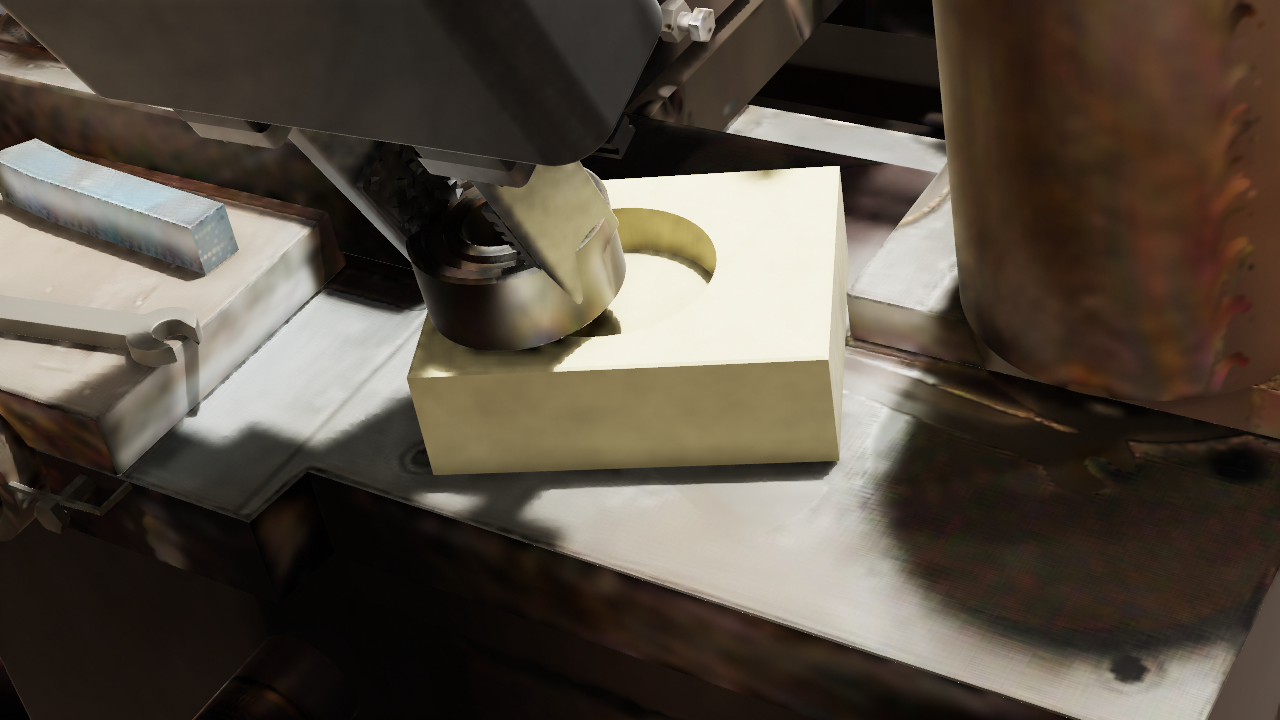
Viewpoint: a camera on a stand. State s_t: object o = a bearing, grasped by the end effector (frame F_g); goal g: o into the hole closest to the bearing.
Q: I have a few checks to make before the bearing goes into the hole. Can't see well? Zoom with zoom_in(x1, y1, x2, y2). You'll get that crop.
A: zoom_in(250, 10, 810, 570)
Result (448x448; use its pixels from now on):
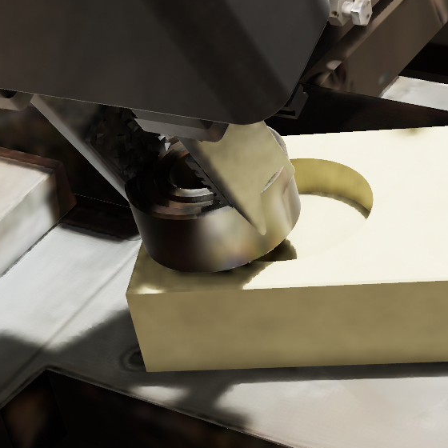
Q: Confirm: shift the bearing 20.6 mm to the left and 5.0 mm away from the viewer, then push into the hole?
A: No. That move goes the wrong way. Swing the bearing's rear end 3.6° to the right, pivoting on its leading end. Move the bearing 20.6 mm to the right and 5.0 mm away from the viewer. Then push it straight in.
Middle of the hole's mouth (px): [287, 207]
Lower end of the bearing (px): [222, 222]
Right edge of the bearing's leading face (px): [300, 202]
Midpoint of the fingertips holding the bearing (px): [214, 189]
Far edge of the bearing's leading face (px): [214, 177]
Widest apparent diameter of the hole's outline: 174 px
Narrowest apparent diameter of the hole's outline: 100 px
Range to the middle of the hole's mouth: 50.0 cm
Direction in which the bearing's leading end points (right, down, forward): [0.20, 0.76, 0.62]
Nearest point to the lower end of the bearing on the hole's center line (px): [285, 199]
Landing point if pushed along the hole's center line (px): [223, 230]
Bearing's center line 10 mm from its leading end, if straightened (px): [216, 196]
